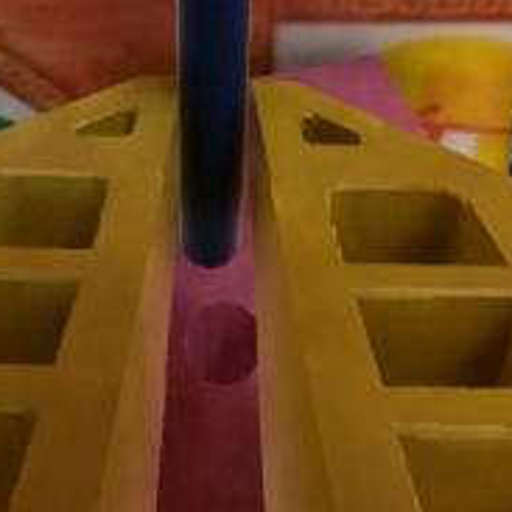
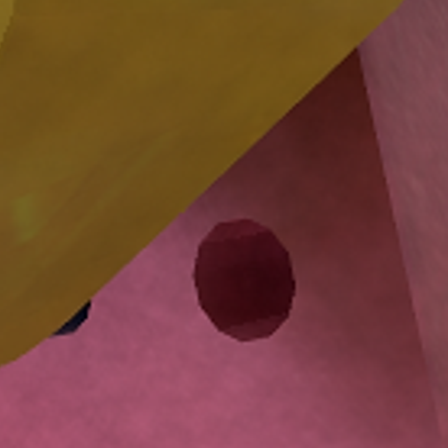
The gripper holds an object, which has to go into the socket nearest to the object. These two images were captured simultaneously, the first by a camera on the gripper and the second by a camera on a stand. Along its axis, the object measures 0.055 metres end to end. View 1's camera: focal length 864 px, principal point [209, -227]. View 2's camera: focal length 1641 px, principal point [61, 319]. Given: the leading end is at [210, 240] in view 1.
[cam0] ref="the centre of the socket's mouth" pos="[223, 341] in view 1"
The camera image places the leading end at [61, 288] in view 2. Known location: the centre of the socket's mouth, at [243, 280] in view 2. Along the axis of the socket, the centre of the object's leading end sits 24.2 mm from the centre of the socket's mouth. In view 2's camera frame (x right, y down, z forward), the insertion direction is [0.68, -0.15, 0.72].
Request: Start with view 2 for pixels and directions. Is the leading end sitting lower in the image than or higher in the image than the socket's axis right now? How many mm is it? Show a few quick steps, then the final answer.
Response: Leading end at [61, 288], socket at [243, 280]
Gap along the axis ≈ 24.2 mm
Pushed straight in, it lands at [261, 249]
Its miss has a component of 26.7 px up in the image
Scale that way ≈ 11.99 px/mm
Offset = 26.7 / 11.99 = 2.2 mm
Answer: 2.2 mm higher

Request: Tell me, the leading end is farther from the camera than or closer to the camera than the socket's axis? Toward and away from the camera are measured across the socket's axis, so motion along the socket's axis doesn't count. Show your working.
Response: View 2: leading end at [61, 288], socket at [243, 280]
View 1: leading end at [210, 240], socket at [223, 341]
Let g be the gap along the axis, d the offset away from view 2's camera, and s the offset downward in view 2
s ≈ -2.2 mm
In view 2 it looks 12.7 mm out along the axis: 0.61 g + 0.79 d + 0.01 s = 12.7
In view 1 it looks -1.8 mm across the axis (right is positive): 0.96 d - 0.28 s = -1.8
Solving: g = 24.1 mm, d = -2.5 mm
Answer: closer
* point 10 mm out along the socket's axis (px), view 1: [224, 293]
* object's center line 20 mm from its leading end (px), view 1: [211, 126]
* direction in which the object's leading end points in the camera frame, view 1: [-0.01, 0.86, 0.51]
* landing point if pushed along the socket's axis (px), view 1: [208, 364]
